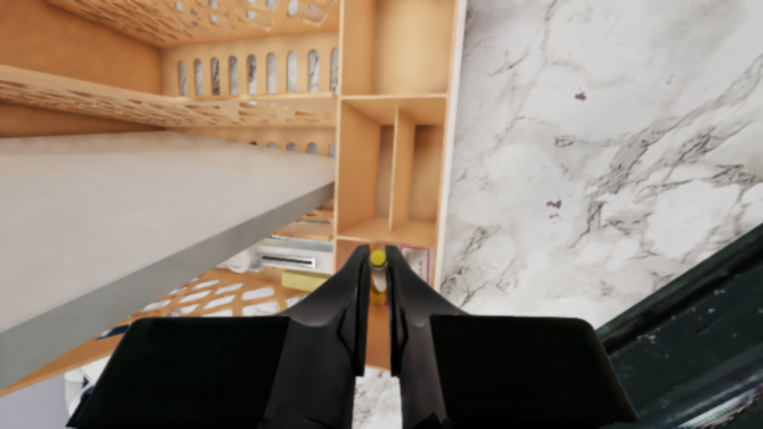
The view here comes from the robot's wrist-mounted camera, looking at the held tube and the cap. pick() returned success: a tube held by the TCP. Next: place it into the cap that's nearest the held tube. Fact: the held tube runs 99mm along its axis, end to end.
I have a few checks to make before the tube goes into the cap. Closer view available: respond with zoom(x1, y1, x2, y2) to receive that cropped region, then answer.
zoom(330, 230, 430, 330)
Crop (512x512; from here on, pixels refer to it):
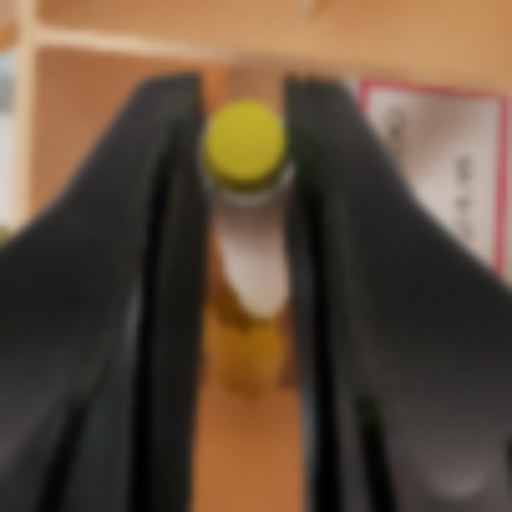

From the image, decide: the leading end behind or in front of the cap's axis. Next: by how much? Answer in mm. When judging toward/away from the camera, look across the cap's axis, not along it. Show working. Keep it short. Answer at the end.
Leading end at (263, 291), cap at (245, 305)
Gap along the axis ≈ 4.9 mm
Pushed straight in, it lands at (262, 303)
Its miss has a component of 3.9 px away from the viewer
Scale that way ≈ 6.13 px/mm
Offset = 3.9 / 6.13 = 0.6 mm
Answer: 0.6 mm behind

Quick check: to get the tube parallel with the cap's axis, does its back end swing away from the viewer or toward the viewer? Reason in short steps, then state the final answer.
If it were straight, the tube would be seen about 21° from end-on
It's seen about 8° from end-on
Its back end leans 21 - 8 = 13° toward the viewer, so its leading end points away from the viewer
Answer: Away

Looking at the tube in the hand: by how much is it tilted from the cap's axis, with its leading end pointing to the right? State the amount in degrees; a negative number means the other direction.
2

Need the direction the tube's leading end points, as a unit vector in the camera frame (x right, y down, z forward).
[0.02, 0.38, 0.92]

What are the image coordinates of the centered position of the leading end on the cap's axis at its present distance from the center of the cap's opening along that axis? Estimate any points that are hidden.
(245, 294)

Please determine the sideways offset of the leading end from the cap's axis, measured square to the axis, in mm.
2.8
